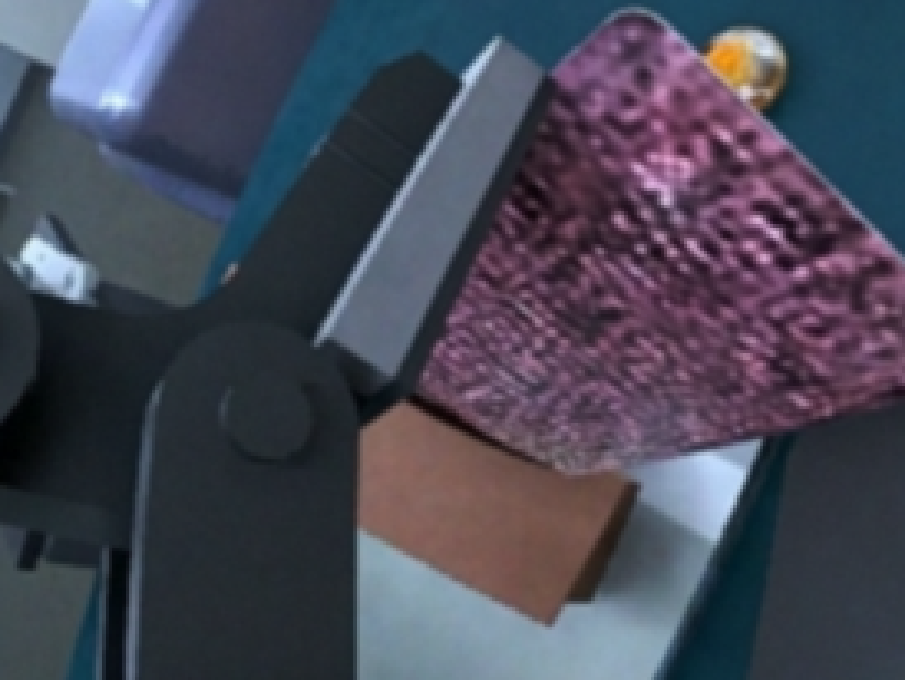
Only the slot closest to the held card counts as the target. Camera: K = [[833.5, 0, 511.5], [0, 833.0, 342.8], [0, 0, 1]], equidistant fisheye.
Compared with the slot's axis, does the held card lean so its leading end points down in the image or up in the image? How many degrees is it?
9° down

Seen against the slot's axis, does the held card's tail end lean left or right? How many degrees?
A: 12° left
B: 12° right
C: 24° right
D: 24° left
C
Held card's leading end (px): x=446, y=403
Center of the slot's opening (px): x=437, y=409
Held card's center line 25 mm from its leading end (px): x=519, y=370
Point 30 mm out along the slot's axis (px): x=439, y=405

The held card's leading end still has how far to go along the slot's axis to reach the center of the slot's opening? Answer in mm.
Unclear when looking along the axis: roughly 13 to 30 mm. A side view would settle it.
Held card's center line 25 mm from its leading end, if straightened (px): x=450, y=397
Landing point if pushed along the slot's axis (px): x=444, y=406
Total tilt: 26°
